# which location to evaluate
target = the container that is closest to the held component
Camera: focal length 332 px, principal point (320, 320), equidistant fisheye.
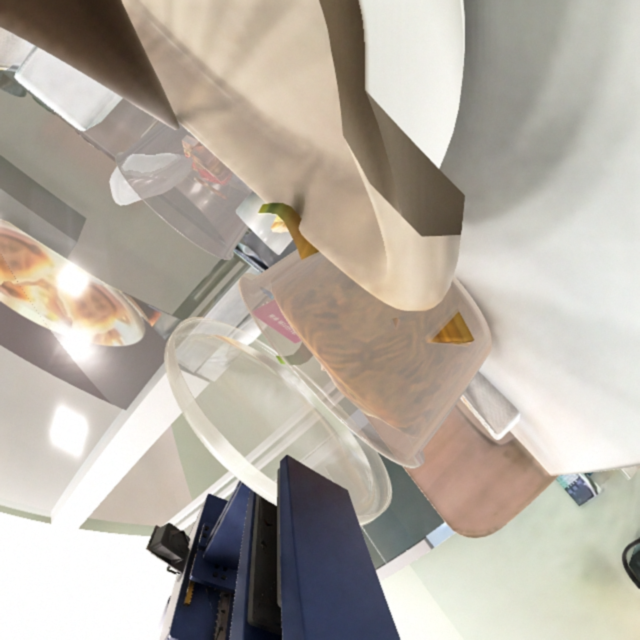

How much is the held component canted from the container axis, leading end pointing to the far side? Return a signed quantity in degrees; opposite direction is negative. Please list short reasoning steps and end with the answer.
Leading end at (292, 405)
10 mm back along its center line: (279, 420)
If it were straight, that would be at (278, 418)
The difference has a component of 0.0 px to the far side
At about 0.79 px/mm, that's 0.0 / 0.79 = 0.0 mm
Its rear end leans asin(0.0 / 10) = 0° that way
=> 0
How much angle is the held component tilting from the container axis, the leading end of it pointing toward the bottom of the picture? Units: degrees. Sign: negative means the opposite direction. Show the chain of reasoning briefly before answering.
Leading end at (292, 405)
10 mm back along its center line: (279, 420)
If it were straight, that would be at (278, 418)
The difference has a component of 1.8 px toward the bottom of the picture
At about 2.05 px/mm, that's 1.8 / 2.05 = 0.9 mm
Its rear end leans asin(0.9 / 10) = 5° that way, so its leading end points toward the top of the picture
=> -5
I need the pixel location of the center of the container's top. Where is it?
(334, 367)
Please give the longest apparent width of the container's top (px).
261
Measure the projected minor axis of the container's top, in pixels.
50
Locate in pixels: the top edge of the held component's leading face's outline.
(200, 317)
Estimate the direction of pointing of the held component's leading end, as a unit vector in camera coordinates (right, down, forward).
[0.65, -0.76, -0.09]
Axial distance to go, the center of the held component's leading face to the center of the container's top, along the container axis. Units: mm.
25.6 mm
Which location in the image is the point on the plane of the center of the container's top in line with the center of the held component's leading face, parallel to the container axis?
(331, 370)
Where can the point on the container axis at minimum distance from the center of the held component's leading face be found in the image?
(298, 401)
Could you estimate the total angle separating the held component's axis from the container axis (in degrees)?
5
